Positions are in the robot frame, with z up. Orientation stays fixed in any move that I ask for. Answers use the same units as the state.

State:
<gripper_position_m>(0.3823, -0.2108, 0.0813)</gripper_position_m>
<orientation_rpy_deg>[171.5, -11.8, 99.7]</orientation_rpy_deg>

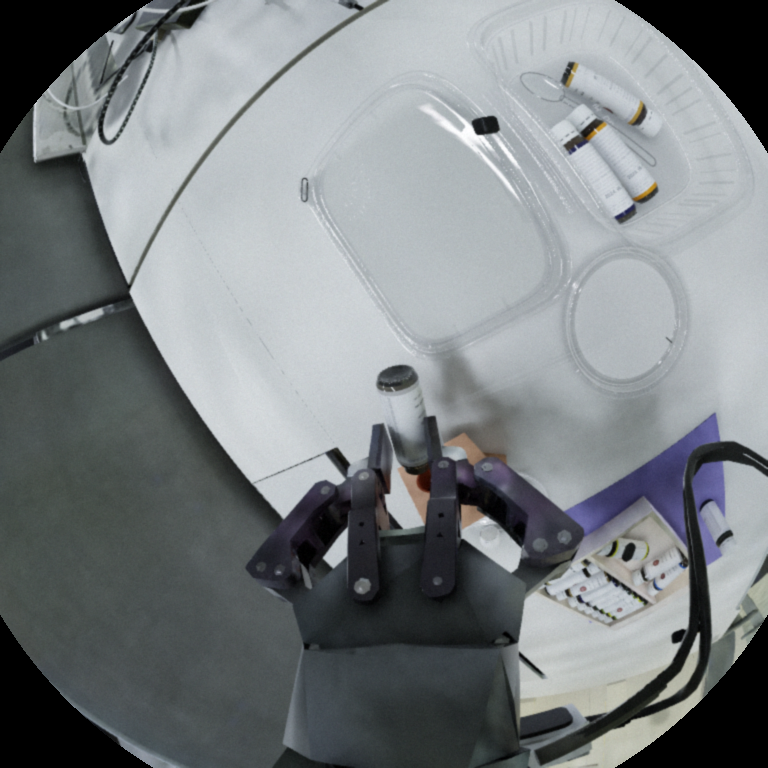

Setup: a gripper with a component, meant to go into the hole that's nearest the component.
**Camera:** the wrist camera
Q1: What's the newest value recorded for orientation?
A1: [171.5, -11.8, 99.7]
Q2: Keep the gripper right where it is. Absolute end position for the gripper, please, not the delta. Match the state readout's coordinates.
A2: (0.3823, -0.2108, 0.0813)
